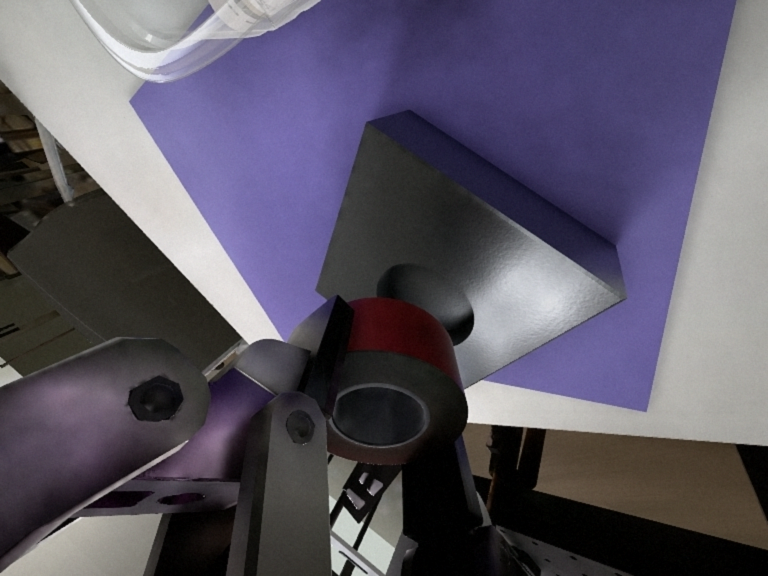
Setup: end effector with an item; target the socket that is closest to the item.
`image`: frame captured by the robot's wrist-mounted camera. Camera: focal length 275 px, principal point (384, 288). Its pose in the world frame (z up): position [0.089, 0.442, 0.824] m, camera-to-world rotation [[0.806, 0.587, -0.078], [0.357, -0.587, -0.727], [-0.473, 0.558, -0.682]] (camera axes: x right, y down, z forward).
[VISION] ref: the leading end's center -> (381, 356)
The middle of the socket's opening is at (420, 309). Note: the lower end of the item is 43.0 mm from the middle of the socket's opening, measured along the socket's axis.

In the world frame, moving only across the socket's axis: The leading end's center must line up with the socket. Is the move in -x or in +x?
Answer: +x
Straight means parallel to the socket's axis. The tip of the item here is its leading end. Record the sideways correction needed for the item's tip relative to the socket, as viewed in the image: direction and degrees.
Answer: Right, 21°
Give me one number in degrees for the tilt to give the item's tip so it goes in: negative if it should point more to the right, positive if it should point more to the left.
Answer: -21°
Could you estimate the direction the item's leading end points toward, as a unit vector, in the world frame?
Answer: [-0.33, -0.31, -0.89]
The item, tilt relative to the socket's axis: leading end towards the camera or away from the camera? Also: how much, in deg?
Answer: 17 degrees away
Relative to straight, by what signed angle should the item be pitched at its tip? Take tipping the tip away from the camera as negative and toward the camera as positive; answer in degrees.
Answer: +17°
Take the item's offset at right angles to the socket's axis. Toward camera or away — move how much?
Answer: 12.4 mm away from the camera.
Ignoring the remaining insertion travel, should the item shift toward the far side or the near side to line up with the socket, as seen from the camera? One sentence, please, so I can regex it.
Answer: It should shift toward the far side.
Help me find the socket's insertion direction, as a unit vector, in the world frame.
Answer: [0.00, 0.00, -1.00]
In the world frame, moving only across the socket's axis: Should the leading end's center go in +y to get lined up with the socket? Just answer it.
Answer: no
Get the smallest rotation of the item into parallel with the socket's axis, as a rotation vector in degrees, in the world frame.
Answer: [18, -19, 0]
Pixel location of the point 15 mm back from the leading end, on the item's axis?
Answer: (378, 390)
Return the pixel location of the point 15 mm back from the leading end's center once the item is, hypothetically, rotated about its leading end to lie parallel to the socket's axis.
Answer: (359, 389)
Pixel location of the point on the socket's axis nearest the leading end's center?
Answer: (379, 375)
